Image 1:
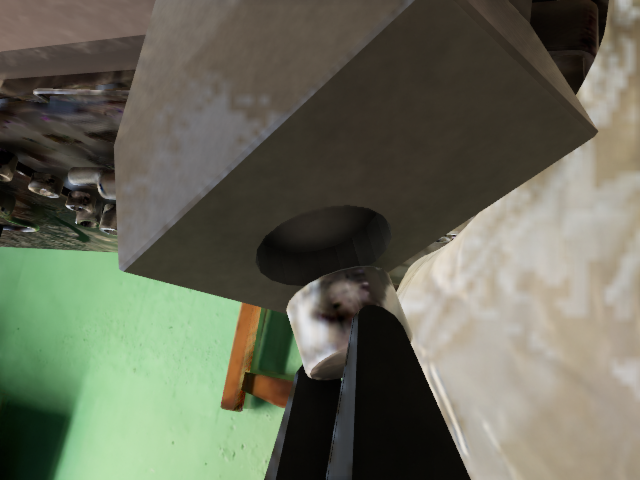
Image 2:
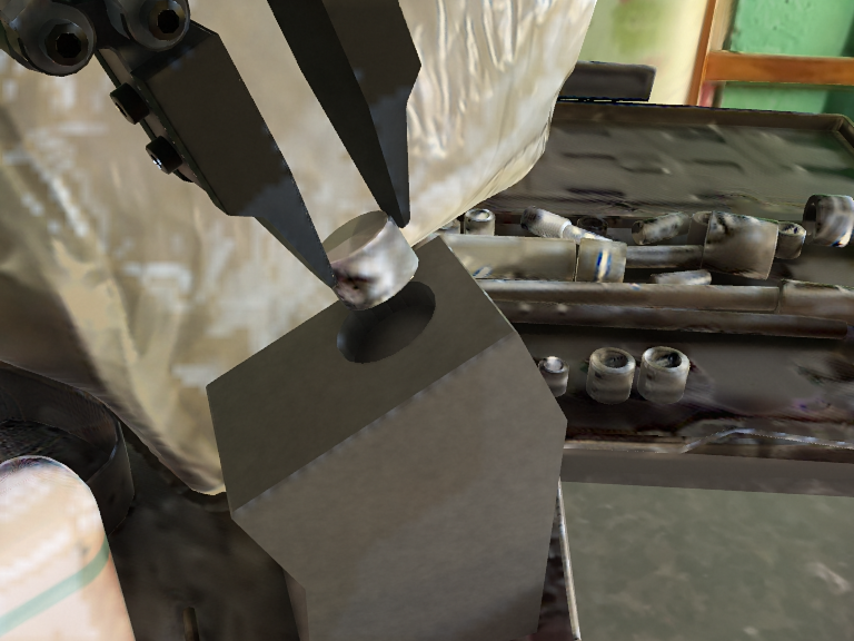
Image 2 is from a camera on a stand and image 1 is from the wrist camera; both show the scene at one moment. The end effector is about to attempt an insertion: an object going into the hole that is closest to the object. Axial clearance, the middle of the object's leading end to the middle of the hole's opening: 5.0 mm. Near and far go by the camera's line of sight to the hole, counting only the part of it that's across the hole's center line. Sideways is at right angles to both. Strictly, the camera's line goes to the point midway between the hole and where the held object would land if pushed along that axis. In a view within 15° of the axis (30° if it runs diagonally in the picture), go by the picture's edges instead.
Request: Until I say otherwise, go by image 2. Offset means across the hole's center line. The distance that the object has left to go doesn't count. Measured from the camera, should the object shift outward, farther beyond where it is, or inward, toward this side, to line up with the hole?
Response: Inward
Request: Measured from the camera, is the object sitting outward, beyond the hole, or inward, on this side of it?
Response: Outward
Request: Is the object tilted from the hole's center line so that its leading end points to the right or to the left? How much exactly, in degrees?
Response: 0 degrees
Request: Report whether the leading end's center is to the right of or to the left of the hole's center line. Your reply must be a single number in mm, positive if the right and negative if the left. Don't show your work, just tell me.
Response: +4
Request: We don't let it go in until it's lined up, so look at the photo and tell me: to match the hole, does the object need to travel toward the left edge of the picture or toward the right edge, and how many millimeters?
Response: Toward the left edge, 4 mm
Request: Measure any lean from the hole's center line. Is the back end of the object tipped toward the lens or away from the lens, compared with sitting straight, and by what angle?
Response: Away from the lens, 8°
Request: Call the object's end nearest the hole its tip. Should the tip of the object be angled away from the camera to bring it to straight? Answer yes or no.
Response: yes
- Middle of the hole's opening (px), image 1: (324, 249)
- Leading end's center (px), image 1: (337, 291)
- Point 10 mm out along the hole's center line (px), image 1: (338, 302)
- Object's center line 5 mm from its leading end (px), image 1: (346, 318)
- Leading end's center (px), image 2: (381, 283)
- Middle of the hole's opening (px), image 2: (385, 320)
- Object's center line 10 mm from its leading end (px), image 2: (356, 245)
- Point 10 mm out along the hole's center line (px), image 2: (361, 286)
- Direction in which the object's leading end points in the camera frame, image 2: [0.48, 0.74, 0.47]
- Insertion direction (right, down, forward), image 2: [0.44, 0.68, 0.58]
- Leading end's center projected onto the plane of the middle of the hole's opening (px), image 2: (392, 299)
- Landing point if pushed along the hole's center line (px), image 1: (330, 266)
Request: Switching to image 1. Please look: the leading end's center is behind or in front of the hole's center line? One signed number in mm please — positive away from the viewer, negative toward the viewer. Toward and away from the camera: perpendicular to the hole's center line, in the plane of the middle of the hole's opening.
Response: +6
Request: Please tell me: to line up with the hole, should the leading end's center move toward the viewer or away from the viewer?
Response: Toward
